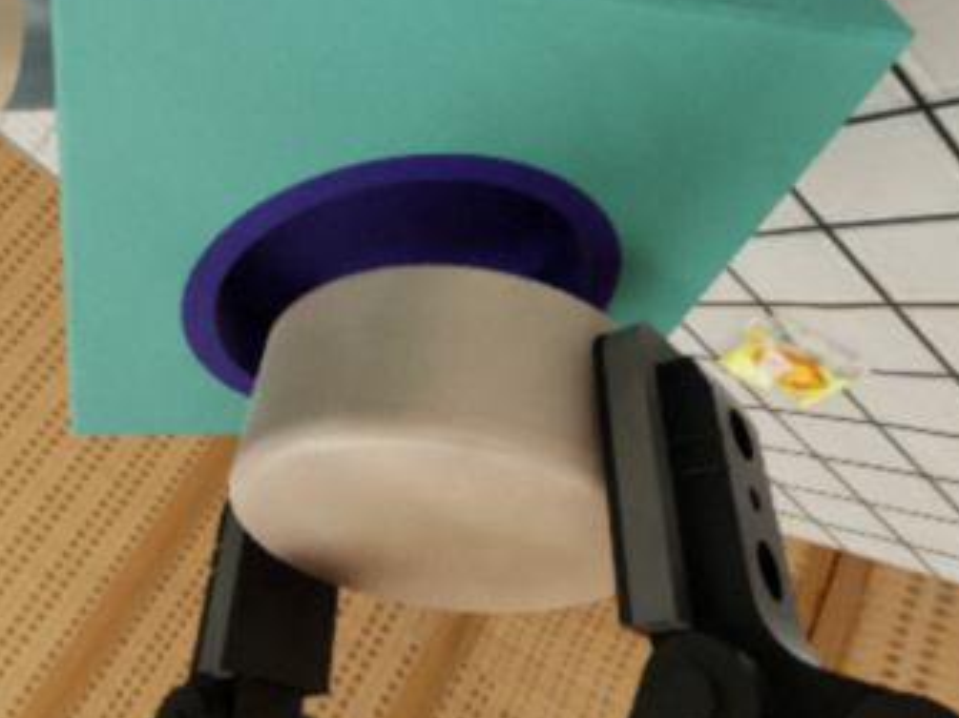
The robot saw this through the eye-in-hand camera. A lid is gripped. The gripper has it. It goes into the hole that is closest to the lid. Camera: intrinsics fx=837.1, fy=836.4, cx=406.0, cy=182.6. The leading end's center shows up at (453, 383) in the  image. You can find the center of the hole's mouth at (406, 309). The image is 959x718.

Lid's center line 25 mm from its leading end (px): (439, 532)
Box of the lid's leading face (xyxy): [267, 263, 650, 472]
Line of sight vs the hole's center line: 56 deg
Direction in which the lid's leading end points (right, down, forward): [0.12, -0.71, 0.69]
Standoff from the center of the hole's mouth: 15 mm
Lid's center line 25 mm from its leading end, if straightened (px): (484, 533)
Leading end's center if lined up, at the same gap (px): (419, 385)
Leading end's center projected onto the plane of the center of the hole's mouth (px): (438, 308)

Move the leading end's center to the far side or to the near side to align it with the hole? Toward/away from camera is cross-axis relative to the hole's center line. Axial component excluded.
Near side

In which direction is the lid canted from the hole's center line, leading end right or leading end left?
Right

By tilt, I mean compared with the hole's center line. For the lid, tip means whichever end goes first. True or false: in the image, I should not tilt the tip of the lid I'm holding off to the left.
False

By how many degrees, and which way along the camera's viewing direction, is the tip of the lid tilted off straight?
3° away from the camera

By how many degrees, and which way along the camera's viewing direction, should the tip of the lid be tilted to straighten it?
3° toward the camera
